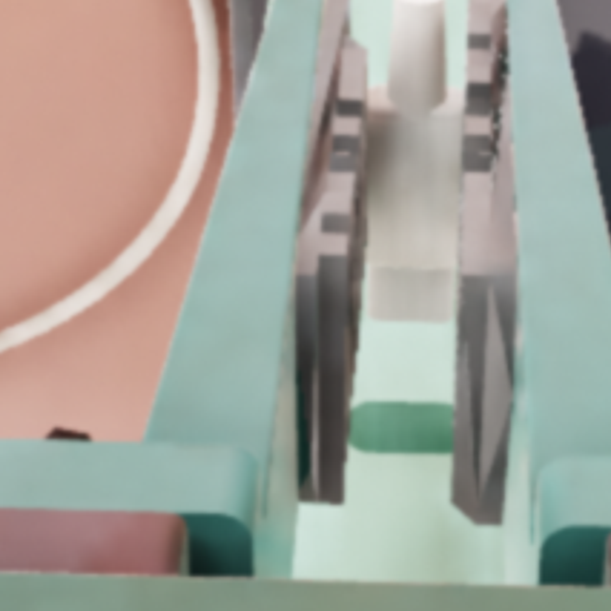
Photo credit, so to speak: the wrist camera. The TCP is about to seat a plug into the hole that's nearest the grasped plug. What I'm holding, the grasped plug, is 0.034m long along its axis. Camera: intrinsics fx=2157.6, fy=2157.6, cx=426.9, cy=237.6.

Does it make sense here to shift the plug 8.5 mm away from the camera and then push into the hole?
Not yet. Swing the plug's tail end 3.0 degrees toward the camera, pivoting on its leading end. Then make that move, and push it straight in.
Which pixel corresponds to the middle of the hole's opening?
(408, 427)
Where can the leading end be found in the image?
(410, 316)
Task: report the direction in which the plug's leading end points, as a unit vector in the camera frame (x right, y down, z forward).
[-0.03, 0.85, 0.53]
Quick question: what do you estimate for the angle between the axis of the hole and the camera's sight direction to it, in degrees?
49.8 degrees
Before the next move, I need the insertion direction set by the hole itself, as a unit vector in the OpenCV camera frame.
[-0.01, 0.82, 0.58]
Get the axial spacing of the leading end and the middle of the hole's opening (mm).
21.1 mm
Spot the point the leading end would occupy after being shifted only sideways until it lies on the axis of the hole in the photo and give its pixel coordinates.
(408, 264)
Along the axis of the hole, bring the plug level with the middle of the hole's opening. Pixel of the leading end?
(409, 481)
